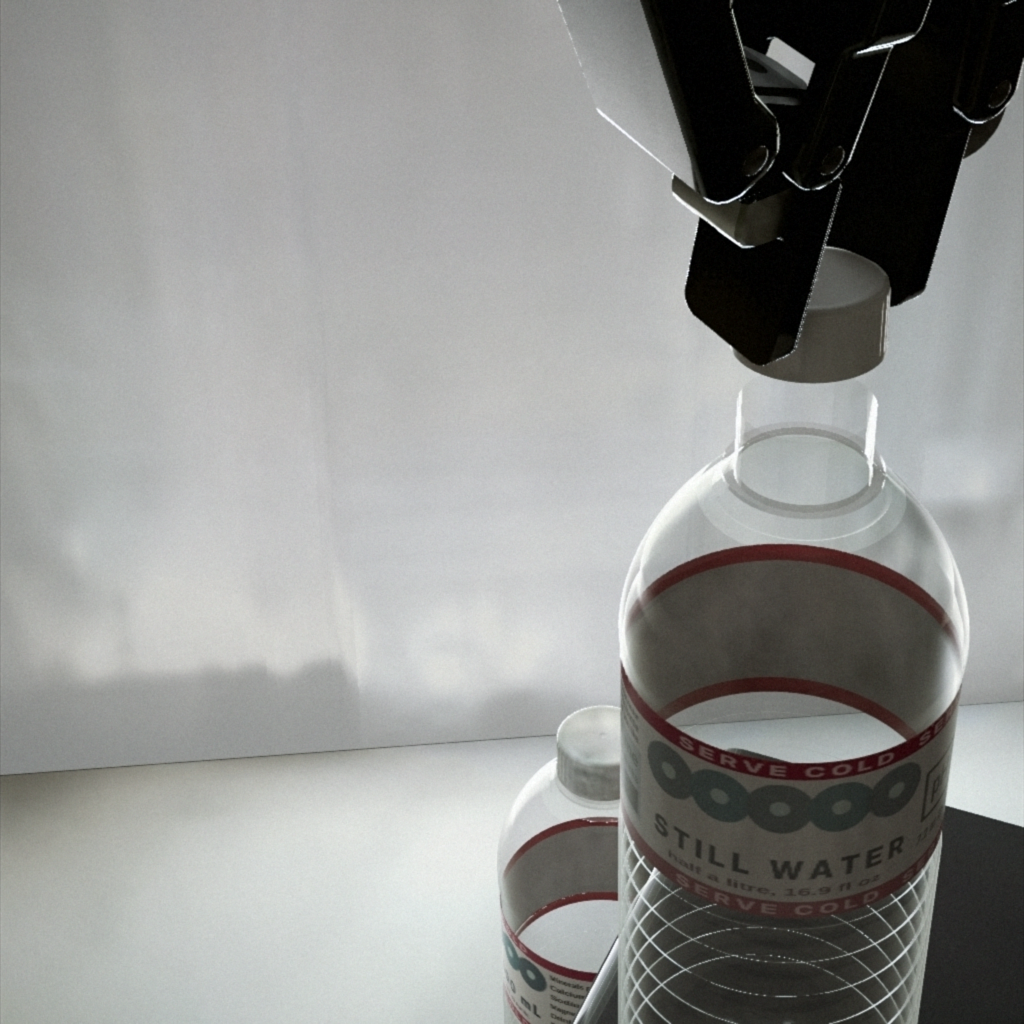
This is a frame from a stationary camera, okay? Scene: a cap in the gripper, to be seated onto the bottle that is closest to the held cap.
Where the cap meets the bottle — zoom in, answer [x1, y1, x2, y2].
[580, 180, 980, 580]
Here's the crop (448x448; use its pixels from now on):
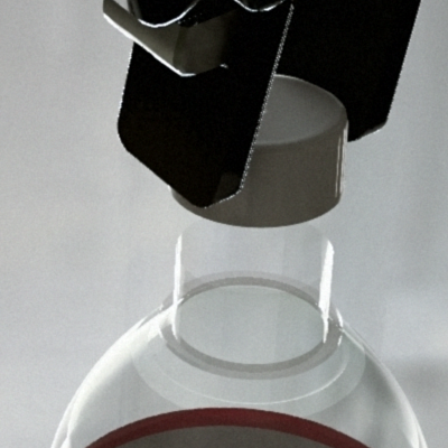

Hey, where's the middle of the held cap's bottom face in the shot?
(256, 183)

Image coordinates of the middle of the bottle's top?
(249, 318)

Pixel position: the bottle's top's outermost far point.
(253, 267)

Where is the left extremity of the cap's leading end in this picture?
(168, 179)

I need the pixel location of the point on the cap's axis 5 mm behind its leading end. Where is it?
(257, 155)

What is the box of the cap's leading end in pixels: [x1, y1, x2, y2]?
[168, 141, 344, 227]

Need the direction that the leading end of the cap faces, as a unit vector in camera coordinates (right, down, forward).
[0.04, 0.83, 0.56]

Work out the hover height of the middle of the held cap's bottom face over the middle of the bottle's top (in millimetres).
17 mm

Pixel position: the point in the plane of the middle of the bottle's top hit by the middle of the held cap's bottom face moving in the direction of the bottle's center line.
(249, 272)

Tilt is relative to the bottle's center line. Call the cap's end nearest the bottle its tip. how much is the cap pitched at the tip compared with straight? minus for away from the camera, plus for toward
+2°

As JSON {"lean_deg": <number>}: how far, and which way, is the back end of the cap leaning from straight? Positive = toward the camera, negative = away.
{"lean_deg": -2}

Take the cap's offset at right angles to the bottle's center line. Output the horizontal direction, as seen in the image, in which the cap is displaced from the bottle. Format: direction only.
left

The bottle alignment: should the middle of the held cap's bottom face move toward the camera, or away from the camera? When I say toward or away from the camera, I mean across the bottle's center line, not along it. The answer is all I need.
toward

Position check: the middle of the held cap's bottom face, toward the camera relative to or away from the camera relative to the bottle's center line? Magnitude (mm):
away, 13 mm
